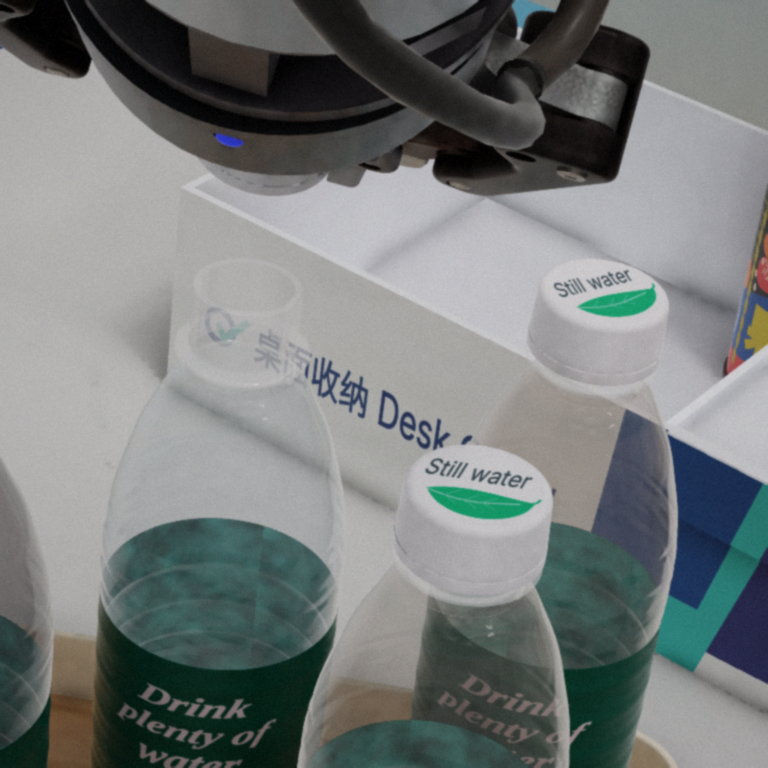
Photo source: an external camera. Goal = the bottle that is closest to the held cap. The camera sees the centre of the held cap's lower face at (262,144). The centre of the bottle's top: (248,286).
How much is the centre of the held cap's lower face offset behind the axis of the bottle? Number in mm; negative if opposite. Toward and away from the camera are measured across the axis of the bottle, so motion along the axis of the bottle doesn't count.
4.4

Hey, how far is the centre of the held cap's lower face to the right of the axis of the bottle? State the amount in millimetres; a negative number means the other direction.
0.3

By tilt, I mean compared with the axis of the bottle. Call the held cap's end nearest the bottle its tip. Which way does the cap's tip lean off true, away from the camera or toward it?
Away

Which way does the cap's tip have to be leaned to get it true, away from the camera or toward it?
Toward
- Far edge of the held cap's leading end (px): (269,95)
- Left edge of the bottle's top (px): (192,280)
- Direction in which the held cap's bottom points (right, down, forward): [-0.21, 0.63, 0.75]
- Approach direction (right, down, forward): [-0.11, 0.82, 0.56]
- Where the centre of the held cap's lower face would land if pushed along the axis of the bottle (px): (250,276)
